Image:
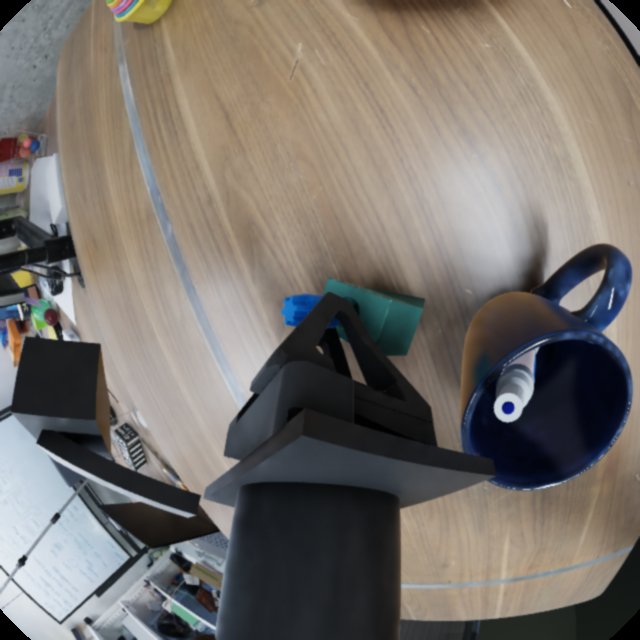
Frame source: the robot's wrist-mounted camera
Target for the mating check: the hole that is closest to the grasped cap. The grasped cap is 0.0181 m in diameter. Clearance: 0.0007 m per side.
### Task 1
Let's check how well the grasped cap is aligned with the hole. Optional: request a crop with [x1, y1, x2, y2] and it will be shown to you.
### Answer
[250, 240, 370, 360]
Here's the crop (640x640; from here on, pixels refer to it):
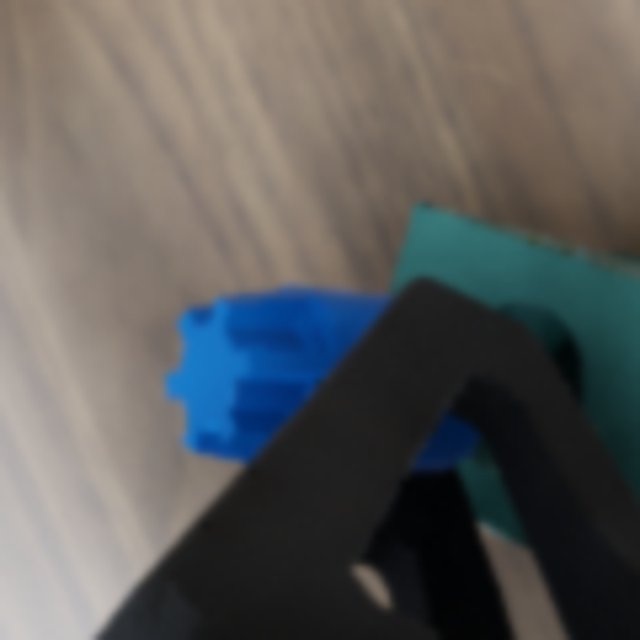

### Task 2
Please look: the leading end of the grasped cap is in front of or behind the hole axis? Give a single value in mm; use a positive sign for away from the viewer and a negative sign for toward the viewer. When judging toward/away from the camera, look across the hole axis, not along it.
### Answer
0

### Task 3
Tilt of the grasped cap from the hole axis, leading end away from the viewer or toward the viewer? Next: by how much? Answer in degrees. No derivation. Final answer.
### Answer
5 degrees toward

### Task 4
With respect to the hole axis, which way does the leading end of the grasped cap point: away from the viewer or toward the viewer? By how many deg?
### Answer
5 degrees toward

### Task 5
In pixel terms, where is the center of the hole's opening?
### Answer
(514,388)

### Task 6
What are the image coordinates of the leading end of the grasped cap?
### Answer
(439,385)

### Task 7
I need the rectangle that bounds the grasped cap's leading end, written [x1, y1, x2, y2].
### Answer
[386, 300, 496, 470]

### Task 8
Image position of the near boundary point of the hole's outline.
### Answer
(581,399)

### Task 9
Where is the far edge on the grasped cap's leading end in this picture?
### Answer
(386,375)

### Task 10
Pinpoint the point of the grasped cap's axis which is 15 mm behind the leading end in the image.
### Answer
(322,380)

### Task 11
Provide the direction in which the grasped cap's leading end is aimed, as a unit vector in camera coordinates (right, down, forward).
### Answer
[0.79, 0.02, 0.61]

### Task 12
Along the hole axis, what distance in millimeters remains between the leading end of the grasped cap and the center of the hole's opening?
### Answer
12 mm

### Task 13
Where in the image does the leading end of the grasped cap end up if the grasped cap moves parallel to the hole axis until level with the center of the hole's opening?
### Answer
(515,397)

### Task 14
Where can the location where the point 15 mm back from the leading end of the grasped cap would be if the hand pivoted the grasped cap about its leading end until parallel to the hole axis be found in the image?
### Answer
(333,368)
